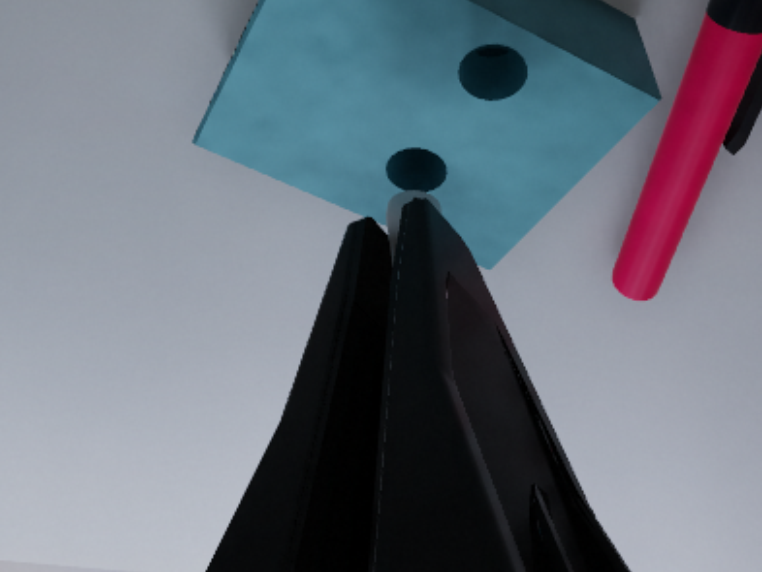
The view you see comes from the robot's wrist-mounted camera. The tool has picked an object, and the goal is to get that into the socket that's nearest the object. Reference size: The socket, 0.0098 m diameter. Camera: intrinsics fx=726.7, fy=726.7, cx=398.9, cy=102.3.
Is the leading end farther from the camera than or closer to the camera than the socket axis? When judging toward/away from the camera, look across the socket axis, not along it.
closer

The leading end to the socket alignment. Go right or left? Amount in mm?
left, 0.2 mm

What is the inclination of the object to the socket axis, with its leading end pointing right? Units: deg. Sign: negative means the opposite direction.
-1

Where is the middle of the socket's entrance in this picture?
[416, 171]

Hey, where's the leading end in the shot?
[414, 209]

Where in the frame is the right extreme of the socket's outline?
[447, 173]

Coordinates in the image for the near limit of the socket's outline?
[418, 147]

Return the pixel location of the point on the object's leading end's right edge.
[441, 211]

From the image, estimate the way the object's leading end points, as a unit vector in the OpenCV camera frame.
[0.07, -0.63, 0.77]

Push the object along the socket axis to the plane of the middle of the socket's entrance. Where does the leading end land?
[419, 148]
